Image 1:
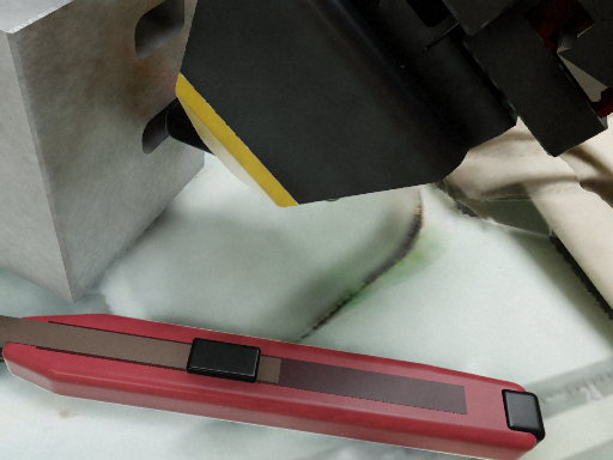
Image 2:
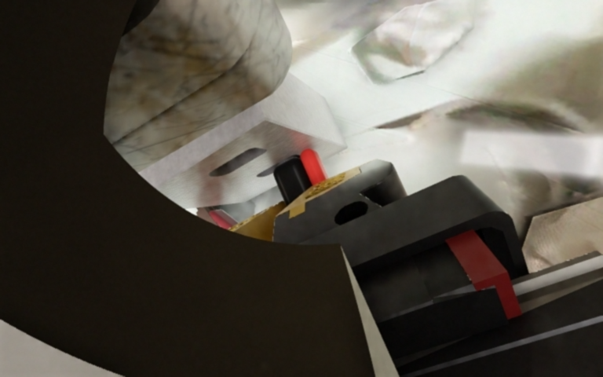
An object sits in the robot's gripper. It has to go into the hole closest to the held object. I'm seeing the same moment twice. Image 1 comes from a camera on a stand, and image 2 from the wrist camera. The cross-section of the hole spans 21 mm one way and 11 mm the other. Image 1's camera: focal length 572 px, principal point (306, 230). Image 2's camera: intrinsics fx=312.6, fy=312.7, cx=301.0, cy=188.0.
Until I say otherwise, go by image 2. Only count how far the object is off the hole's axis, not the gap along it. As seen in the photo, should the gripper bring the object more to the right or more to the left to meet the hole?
It should bring it more to the left.
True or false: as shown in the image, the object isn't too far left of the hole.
True
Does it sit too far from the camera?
No.
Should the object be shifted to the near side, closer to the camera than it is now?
No
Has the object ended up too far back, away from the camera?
No
